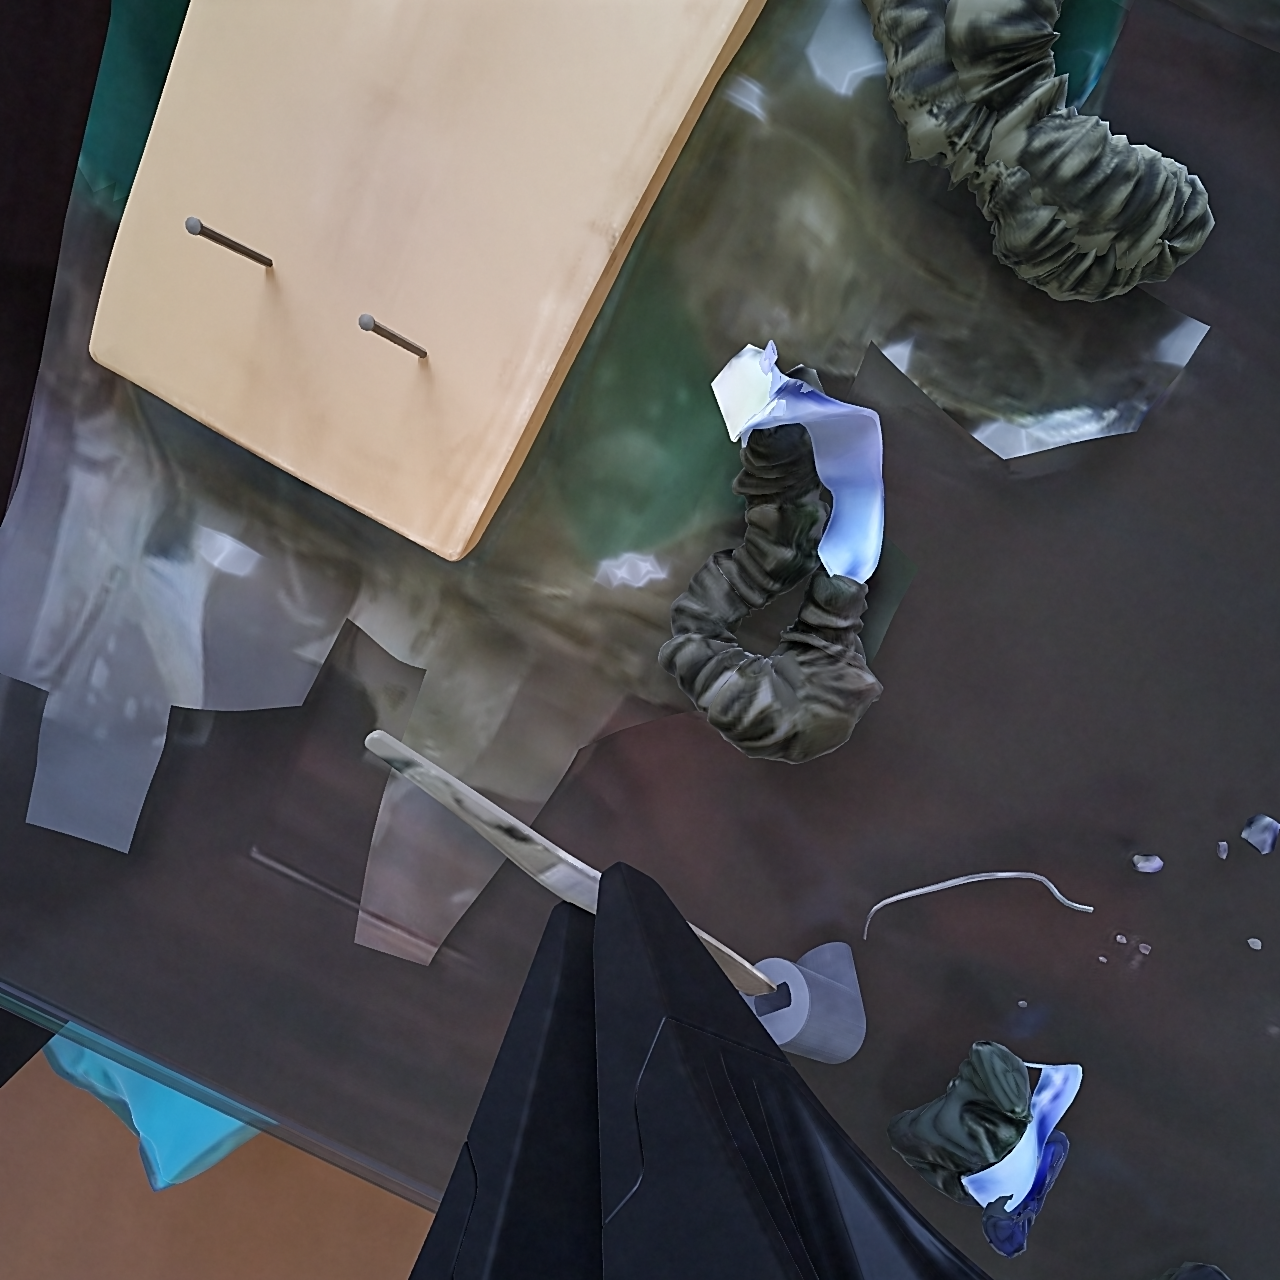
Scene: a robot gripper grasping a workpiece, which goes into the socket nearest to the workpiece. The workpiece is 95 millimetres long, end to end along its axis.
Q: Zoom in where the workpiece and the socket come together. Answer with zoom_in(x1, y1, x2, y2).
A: zoom_in(690, 910, 890, 1110)
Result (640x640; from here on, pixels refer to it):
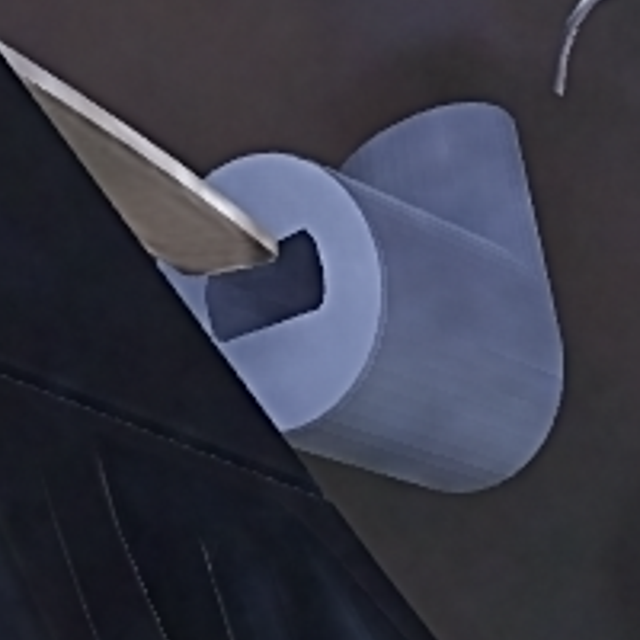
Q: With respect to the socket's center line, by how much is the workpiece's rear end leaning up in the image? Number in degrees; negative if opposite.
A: +7
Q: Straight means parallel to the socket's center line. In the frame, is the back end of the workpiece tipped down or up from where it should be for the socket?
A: up
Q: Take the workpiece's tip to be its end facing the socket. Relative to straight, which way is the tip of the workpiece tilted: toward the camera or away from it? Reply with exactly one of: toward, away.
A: toward
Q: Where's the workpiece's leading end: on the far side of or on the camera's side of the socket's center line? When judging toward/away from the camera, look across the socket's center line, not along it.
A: camera's side
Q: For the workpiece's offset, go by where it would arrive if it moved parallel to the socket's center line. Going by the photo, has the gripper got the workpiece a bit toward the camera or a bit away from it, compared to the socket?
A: A bit toward the camera, 5.8 mm.
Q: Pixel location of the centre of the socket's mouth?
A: (264, 289)
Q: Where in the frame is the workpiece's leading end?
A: (245, 262)
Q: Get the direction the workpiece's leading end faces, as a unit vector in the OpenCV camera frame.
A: [0.62, 0.58, 0.53]
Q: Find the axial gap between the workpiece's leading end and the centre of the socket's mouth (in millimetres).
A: 12.5
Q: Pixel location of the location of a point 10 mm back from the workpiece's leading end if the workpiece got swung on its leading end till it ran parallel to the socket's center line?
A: (158, 229)
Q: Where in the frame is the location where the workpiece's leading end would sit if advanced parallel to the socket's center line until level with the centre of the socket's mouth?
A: (345, 300)
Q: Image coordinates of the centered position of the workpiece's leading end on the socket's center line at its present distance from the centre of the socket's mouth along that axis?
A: (163, 251)
